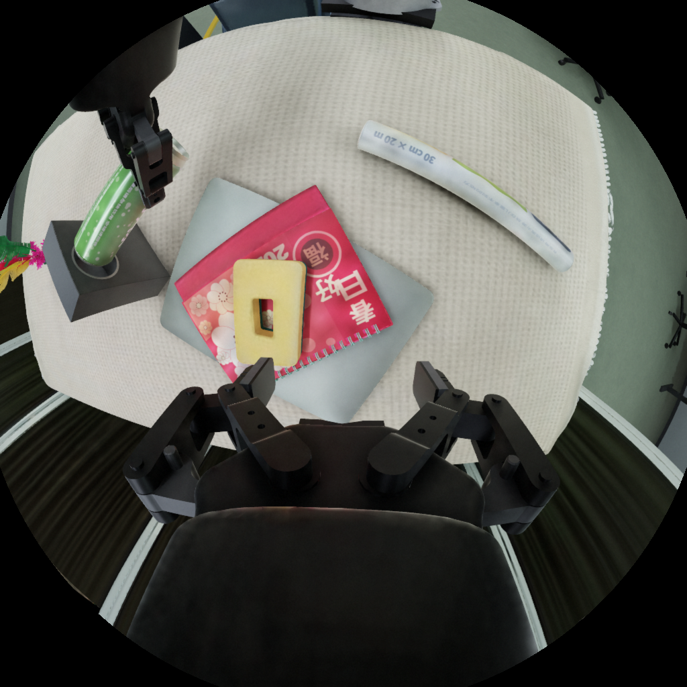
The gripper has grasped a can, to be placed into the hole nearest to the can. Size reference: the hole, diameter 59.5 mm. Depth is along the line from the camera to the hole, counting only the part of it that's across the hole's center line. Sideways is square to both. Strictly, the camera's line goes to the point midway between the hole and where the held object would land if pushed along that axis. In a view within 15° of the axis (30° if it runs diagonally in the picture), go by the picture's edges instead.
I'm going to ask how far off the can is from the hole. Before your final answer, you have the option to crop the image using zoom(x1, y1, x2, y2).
zoom(30, 30, 290, 290)
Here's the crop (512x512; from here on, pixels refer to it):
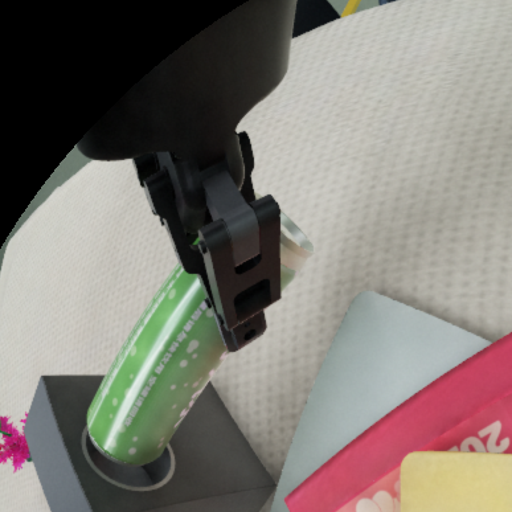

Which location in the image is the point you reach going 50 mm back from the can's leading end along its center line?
(163, 366)

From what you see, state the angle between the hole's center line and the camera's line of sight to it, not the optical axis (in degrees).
54°

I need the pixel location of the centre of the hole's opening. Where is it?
(129, 449)

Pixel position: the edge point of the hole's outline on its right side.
(170, 469)

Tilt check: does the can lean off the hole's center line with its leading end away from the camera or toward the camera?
toward

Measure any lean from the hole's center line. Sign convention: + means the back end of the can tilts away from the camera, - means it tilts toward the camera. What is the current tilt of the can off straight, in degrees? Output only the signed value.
+2

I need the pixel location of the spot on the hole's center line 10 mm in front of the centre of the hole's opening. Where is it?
(135, 435)

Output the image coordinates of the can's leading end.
(121, 437)

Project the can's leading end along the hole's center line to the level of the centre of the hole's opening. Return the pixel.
(120, 440)

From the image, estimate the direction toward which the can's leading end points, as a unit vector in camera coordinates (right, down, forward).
[-0.80, 0.58, 0.16]

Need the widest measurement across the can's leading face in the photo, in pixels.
75 px

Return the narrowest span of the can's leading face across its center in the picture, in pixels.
50 px
